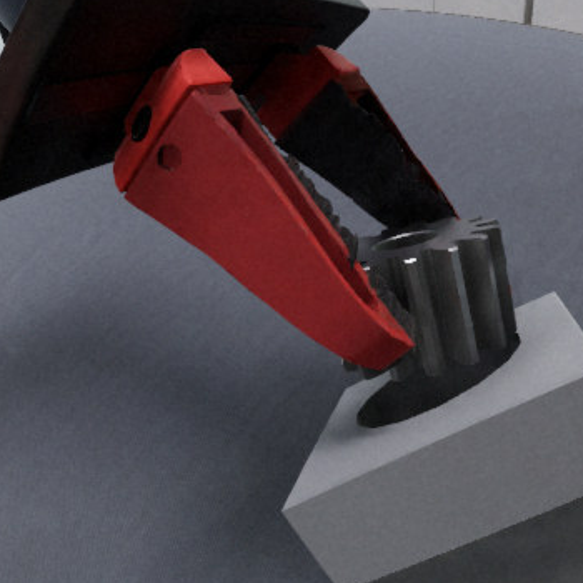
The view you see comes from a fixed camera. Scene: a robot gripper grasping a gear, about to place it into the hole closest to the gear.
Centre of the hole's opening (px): (436, 375)
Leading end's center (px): (428, 340)
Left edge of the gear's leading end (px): (342, 365)
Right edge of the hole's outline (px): (518, 333)
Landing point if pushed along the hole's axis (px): (445, 372)

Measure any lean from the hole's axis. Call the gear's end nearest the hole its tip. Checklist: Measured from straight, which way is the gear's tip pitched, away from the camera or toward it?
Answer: The tip is pitched 10° away from the camera.

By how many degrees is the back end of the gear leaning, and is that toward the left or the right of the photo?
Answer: 14°, toward the right.

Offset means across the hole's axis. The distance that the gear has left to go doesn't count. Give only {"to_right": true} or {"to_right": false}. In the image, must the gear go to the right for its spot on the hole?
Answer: {"to_right": false}

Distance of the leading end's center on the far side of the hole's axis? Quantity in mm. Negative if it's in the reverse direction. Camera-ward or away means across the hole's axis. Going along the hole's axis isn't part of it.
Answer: -1
